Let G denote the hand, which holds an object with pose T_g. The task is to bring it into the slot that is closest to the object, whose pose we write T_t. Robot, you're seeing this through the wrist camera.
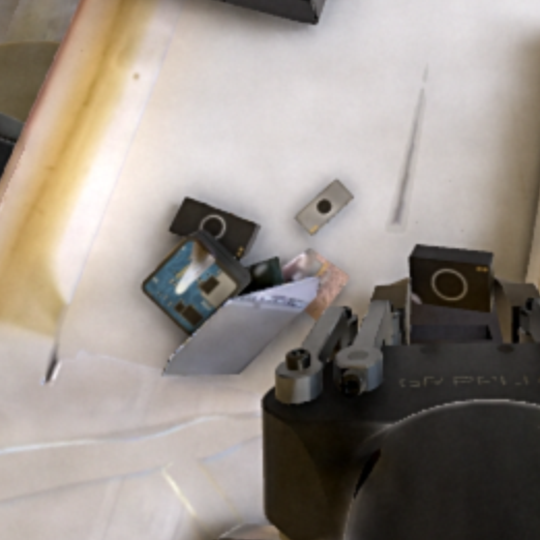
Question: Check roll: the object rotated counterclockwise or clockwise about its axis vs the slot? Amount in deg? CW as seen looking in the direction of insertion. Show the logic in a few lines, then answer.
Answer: Across its leading end, its midline runs from (414, 295) to (492, 305)
Matched to the slot, that would run from (412, 303) to (492, 297)
So it's rolled about 19° clockwise
=> clockwise, 19°
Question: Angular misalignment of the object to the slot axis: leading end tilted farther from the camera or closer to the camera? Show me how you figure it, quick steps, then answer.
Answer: Leading end at (452, 300)
20 mm back along its center line: (451, 261)
If it were straight, that would be at (455, 258)
The difference has a component of 2.7 px closer to the camera
At about 1.01 px/mm, that's 2.7 / 1.01 = 2.7 mm
Its back end leans asin(2.7 / 20) = 8° that way, so its leading end points farther from the camera
=> farther
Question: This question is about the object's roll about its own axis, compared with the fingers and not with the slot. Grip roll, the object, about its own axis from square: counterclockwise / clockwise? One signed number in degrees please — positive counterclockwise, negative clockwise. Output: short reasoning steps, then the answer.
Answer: Across its leading end, its midline runs from (414, 295) to (492, 305)
Square in the fingers, that would run from (412, 302) to (492, 298)
So it's rolled about 16° clockwise
=> -16
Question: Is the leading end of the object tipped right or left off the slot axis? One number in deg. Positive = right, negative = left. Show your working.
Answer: Leading end at (452, 300)
20 mm back along its center line: (451, 261)
If it were straight, that would be at (455, 258)
The difference has a component of 3.8 px left
At about 2.29 px/mm, that's 3.8 / 2.29 = 1.7 mm
Its back end leans asin(1.7 / 20) = 5° that way, so its leading end points right
=> 5
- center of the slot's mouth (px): (450, 332)
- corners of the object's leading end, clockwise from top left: (417, 288), (494, 298), (491, 313), (410, 302)
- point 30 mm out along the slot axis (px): (454, 271)
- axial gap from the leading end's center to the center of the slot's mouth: 16.0 mm
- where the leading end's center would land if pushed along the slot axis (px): (450, 332)
